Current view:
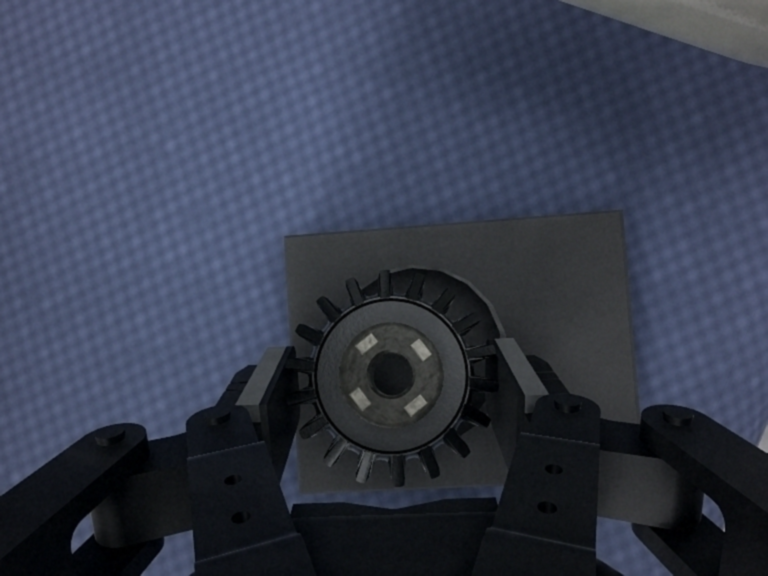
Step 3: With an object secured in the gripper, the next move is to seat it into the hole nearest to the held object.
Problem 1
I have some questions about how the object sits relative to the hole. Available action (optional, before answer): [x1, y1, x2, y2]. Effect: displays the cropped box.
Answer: [230, 196, 610, 576]
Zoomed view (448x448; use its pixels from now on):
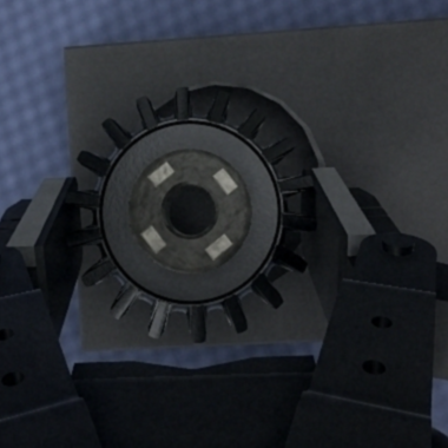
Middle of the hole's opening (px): (219, 187)
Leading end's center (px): (190, 213)
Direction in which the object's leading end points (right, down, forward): [0.02, 0.18, 0.98]
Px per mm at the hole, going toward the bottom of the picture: 4.0
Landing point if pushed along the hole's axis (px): (193, 208)

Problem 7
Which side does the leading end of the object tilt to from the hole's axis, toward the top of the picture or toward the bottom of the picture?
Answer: Down

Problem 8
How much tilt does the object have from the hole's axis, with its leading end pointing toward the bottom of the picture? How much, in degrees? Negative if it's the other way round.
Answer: 9

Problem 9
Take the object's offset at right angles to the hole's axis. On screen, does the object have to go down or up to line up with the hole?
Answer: Up

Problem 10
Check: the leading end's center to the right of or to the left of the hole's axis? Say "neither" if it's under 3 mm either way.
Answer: Left

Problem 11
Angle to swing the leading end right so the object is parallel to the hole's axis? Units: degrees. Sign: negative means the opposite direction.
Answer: 3

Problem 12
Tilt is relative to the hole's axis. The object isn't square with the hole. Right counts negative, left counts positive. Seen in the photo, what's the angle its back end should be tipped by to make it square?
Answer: 3°
